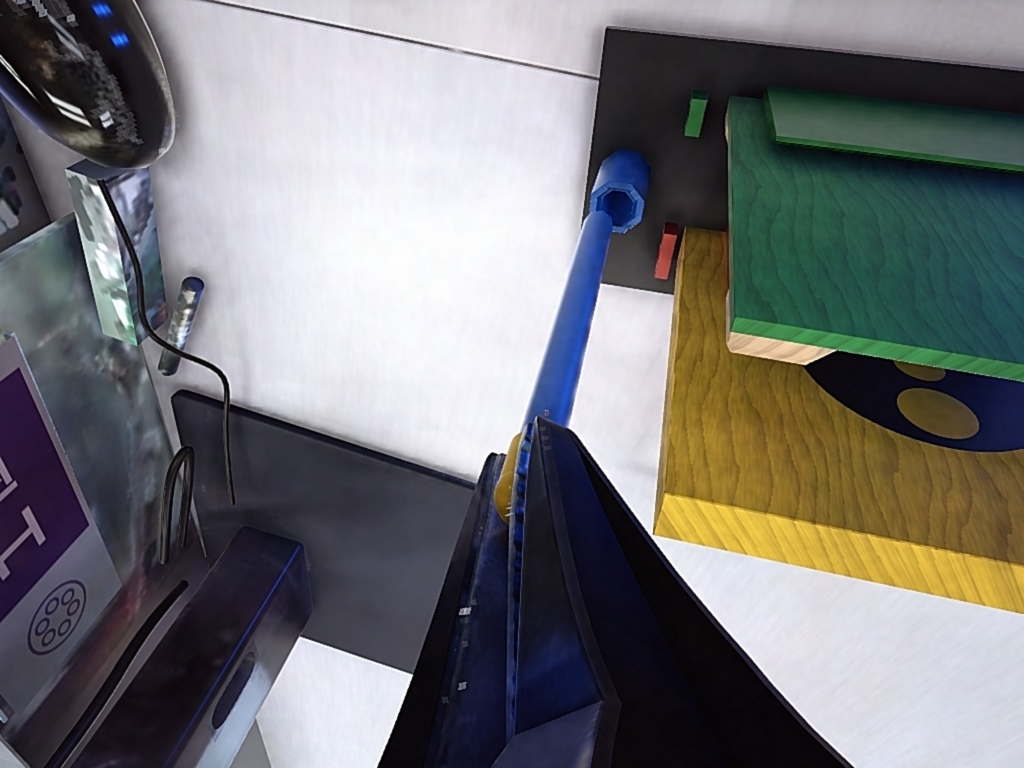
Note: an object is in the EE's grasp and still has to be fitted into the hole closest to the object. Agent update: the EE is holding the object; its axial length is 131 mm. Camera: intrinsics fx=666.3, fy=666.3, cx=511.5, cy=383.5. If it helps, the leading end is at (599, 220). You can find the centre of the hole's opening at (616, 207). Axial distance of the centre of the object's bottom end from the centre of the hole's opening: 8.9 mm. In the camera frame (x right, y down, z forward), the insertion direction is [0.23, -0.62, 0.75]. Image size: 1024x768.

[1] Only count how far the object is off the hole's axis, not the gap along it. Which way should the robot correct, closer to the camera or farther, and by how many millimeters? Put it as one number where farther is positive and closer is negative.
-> -1.8 mm
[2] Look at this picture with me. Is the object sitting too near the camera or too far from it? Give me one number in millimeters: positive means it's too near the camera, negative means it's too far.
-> -1.8 mm
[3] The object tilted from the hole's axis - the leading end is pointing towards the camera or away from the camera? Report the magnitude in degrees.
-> 1 degree away
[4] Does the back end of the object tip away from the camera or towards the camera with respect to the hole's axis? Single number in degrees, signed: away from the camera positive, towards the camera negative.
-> -1
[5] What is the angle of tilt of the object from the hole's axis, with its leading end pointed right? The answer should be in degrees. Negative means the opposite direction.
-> -1
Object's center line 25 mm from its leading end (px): (590, 254)
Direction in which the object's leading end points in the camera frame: [0.21, -0.61, 0.77]
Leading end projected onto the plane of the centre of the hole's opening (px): (602, 209)
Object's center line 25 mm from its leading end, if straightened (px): (588, 255)
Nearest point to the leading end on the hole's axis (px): (613, 218)
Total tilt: 2 degrees
